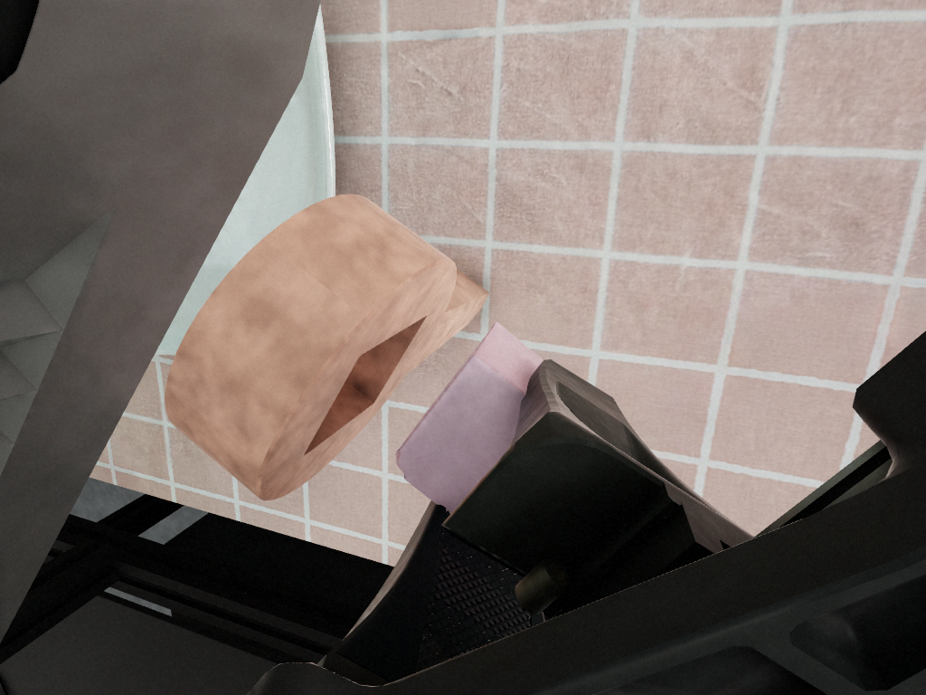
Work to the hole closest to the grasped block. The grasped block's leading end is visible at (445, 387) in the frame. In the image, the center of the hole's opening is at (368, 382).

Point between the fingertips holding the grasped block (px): (524, 434)
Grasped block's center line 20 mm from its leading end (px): (508, 436)
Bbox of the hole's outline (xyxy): [302, 315, 427, 456]
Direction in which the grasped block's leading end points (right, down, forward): [-0.79, -0.61, 0.01]
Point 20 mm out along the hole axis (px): (424, 425)
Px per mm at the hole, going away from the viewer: 0.8
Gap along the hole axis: 20.2 mm
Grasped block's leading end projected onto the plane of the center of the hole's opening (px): (383, 339)
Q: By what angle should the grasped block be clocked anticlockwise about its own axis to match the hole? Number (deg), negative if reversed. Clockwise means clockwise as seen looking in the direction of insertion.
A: 10.3
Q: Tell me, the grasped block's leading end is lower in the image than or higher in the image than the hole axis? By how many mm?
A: Higher, 11.4 mm
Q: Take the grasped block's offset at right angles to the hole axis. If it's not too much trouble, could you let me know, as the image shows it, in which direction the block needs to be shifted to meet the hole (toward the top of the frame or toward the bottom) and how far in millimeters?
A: Toward the bottom of the frame, 11.4 mm
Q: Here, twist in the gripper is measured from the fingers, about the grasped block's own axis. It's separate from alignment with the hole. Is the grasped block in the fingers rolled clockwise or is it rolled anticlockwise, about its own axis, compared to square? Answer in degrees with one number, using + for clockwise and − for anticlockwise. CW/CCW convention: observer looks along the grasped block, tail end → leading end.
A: 8.5
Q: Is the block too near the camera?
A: Yes
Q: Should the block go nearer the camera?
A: No
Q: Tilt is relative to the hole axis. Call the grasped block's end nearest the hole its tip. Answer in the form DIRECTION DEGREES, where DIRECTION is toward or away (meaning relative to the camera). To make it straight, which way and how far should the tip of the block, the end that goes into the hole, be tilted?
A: away 7.2
